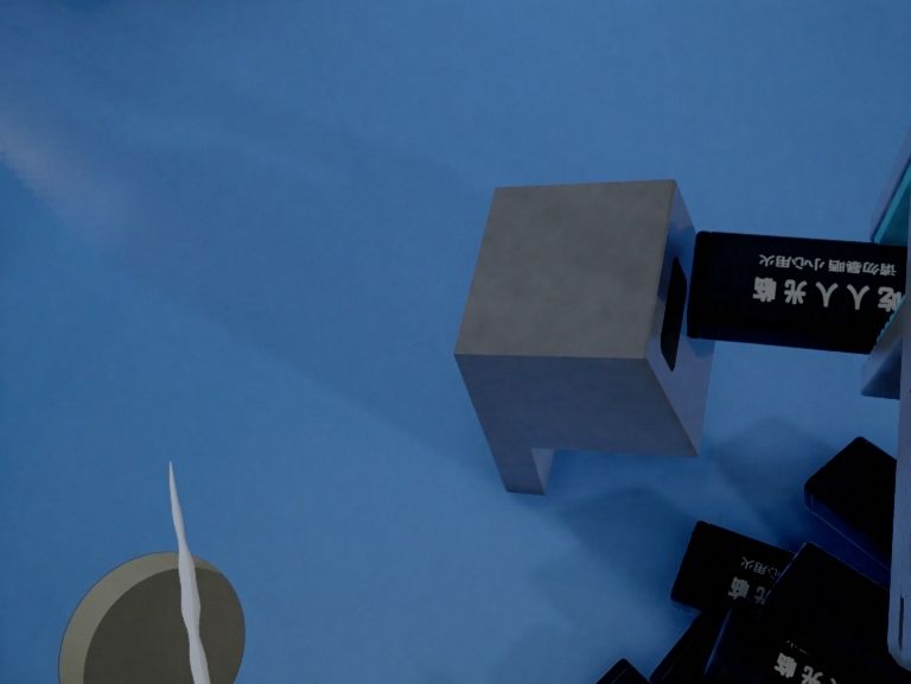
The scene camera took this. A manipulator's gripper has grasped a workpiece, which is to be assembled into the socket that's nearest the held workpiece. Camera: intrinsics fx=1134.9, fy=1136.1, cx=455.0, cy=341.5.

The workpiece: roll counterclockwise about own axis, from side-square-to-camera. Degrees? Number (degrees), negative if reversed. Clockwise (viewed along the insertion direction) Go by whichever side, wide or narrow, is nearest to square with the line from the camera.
-30
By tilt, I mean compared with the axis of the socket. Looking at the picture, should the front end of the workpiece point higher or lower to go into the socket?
lower
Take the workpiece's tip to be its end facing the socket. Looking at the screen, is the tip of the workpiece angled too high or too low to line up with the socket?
Too high
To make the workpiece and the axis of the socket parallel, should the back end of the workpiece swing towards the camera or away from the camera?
Towards
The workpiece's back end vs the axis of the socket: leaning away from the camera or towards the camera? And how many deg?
Away, 11°
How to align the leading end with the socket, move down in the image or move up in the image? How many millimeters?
Down, 5.9 mm
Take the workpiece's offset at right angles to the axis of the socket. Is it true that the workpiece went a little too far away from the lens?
Yes
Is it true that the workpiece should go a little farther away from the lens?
No
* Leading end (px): [691, 283]
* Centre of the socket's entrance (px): [674, 314]
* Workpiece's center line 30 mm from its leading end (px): [852, 296]
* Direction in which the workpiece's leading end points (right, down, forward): [-0.96, -0.10, 0.25]
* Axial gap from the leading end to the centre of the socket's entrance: 2.8 mm
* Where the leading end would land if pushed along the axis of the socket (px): [676, 283]
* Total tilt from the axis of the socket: 12°
